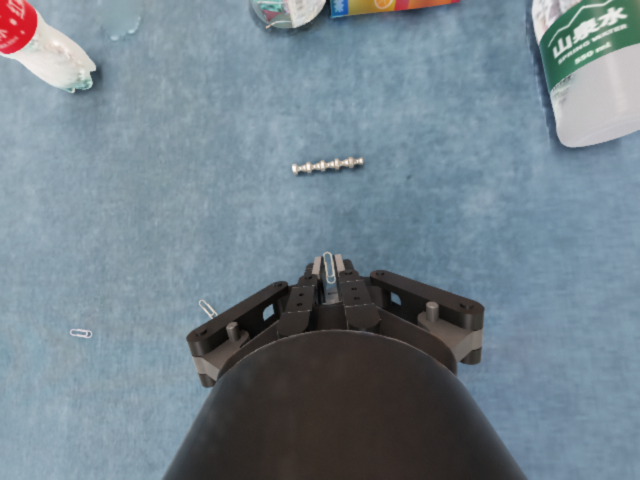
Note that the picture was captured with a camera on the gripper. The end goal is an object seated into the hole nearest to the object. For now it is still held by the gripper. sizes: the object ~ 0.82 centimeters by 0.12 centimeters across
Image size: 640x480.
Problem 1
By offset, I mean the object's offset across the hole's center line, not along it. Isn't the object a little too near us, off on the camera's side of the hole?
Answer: No
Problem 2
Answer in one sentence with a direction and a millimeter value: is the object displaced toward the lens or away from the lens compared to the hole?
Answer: It is displaced 2 mm away from the lens.
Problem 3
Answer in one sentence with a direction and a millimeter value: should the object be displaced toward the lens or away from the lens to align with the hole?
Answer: It should be displaced 2 mm toward the lens.
